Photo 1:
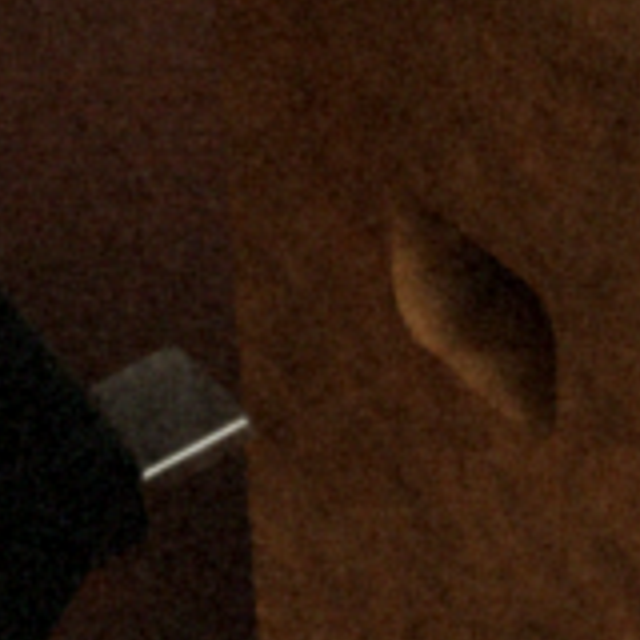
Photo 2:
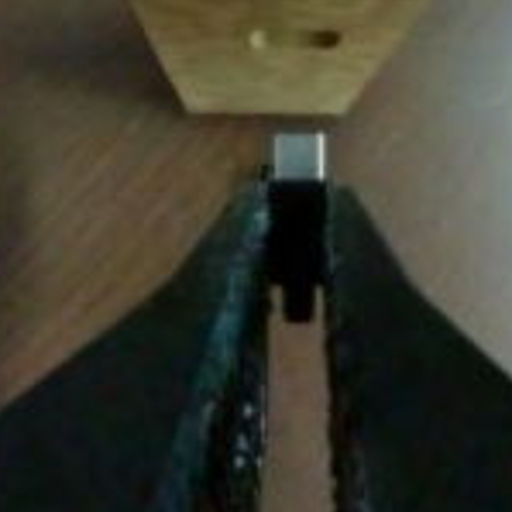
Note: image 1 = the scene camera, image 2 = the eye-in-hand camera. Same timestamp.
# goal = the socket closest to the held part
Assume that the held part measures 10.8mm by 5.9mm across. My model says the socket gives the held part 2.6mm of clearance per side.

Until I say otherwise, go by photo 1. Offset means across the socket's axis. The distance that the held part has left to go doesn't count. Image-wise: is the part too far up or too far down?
Too far up
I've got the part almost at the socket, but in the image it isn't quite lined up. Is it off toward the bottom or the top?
top
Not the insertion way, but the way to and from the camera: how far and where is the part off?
3 mm too close to the camera
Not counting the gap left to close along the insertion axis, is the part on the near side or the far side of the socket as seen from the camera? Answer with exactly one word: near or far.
near
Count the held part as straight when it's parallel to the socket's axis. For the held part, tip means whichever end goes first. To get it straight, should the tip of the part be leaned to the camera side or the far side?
Lean it 3.8° to the far side.
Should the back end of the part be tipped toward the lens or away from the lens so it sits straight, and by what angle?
Toward the lens, 3.8°
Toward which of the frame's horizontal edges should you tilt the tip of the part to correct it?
Toward the bottom edge
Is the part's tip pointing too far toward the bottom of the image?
No
